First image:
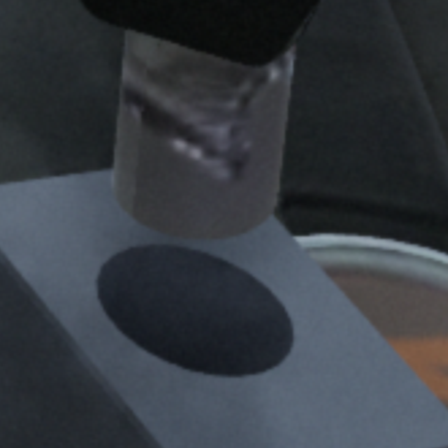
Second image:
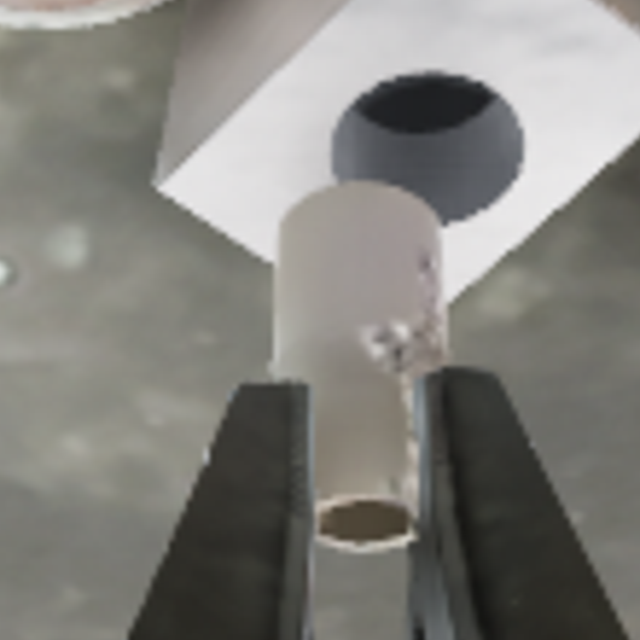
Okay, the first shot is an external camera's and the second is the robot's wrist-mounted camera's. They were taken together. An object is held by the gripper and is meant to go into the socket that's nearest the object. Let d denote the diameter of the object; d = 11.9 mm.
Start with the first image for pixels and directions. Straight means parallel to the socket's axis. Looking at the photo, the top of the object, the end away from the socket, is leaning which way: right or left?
left

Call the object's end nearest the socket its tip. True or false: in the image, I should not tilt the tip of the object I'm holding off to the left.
False

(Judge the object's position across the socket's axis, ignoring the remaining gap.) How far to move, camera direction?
5.4 mm toward the camera.

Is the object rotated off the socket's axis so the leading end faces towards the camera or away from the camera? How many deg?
0°

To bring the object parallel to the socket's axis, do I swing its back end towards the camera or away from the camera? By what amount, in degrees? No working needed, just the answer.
0°

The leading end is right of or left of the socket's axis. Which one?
left

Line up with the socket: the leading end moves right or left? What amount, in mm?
right, 2.9 mm

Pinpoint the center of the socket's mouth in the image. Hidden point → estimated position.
(195, 309)

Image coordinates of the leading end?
(193, 198)

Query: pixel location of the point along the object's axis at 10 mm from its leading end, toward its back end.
(206, 79)

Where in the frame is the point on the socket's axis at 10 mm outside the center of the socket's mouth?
(237, 200)

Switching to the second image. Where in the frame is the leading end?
(358, 230)

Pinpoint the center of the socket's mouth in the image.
(427, 152)

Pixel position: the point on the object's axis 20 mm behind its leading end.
(363, 459)

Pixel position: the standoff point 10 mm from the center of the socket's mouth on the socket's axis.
(433, 233)

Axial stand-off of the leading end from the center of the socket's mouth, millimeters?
5.4 mm

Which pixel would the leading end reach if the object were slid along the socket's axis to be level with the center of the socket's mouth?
(358, 187)

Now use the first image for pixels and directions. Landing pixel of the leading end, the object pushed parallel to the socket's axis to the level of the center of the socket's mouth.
(172, 255)

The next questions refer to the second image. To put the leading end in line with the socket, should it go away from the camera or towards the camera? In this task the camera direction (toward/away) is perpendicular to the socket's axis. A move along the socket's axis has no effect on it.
towards

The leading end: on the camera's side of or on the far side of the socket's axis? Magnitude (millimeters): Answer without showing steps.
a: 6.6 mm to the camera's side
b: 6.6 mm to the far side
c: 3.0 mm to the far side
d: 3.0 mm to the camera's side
c
